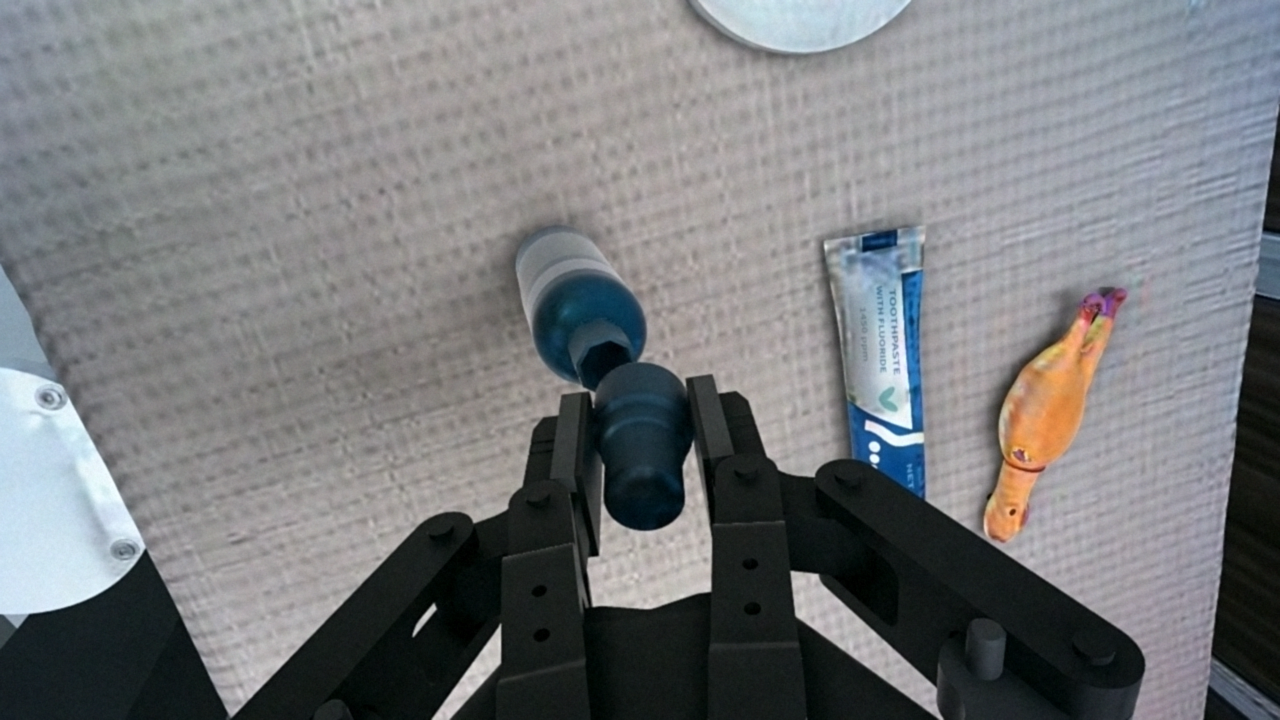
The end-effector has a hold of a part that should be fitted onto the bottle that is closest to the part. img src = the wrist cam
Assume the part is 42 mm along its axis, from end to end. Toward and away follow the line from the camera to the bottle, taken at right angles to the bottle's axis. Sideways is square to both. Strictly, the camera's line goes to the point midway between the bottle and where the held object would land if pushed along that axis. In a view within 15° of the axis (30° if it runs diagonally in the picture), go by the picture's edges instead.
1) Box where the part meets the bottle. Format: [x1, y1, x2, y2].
[490, 260, 800, 570]
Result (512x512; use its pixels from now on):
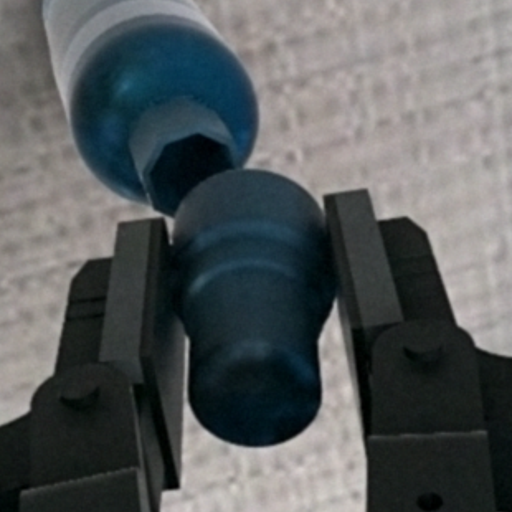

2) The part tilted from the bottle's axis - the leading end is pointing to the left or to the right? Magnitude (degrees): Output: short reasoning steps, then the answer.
Leading end at [250, 233]
30 mm back along its center line: [259, 346]
If it were straight, that would be at [298, 319]
The difference has a component of 46.5 px to the left
At about 7.37 px/mm, that's 46.5 / 7.37 = 6.3 mm
Its tail end leans asin(6.3 / 30) = 12° that way, so its leading end points to the right
Answer: 12° right

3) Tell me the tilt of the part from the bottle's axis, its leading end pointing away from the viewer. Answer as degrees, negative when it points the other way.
-3
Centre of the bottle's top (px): [193, 175]
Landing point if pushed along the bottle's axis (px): [216, 170]
